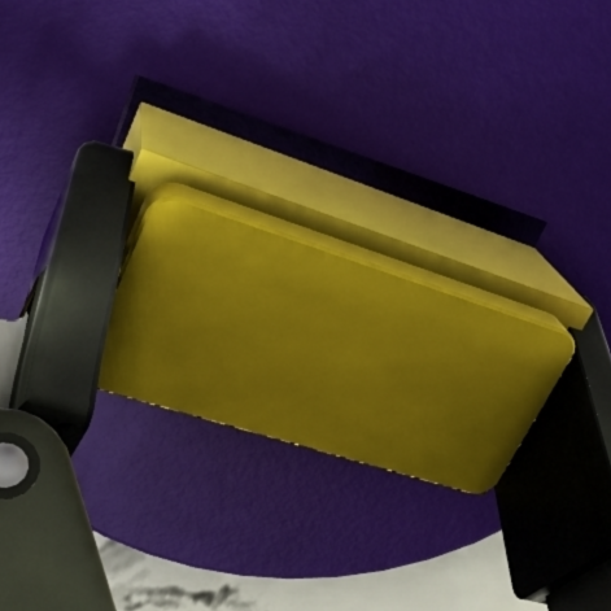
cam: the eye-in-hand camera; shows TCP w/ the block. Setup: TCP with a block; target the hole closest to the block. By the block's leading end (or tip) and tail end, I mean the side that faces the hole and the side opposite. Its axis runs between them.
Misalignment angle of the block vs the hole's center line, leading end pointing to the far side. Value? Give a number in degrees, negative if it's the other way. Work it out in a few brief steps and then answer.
If it were straight, the block would be seen about 27° from end-on
It's seen about 29° from end-on
Its tail end leans 29 - 27 = 2° to the far side, so its leading end points to the near side
Answer: -2
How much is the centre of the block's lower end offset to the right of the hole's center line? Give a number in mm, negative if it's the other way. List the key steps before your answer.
Leading end at x=305, y=273, hole at x=305, y=249
Gap along the axis ≈ 7.4 mm
Pushed straight in, it lands at x=303, y=251
Its miss has a component of 2.5 px left
Scale that way ≈ 6.42 px/mm
Offset = 2.5 / 6.42 = 0.4 mm
Answer: -0.4
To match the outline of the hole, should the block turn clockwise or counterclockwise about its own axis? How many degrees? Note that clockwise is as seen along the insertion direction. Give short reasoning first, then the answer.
Across its leading end, its midline runs from x=99, y=203 to x=487, y=334
Matched to the hole, that would run from x=96, y=214 to x=491, y=325
So it's rolled about 3° clockwise
Answer: 3 degrees counterclockwise
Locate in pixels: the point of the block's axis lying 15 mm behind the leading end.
x=325, y=324
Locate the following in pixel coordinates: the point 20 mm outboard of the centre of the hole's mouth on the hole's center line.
x=312, y=312
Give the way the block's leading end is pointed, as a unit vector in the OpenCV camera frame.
[-0.14, -0.34, 0.93]
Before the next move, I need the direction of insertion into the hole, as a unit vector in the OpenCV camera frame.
[-0.02, -0.34, 0.94]
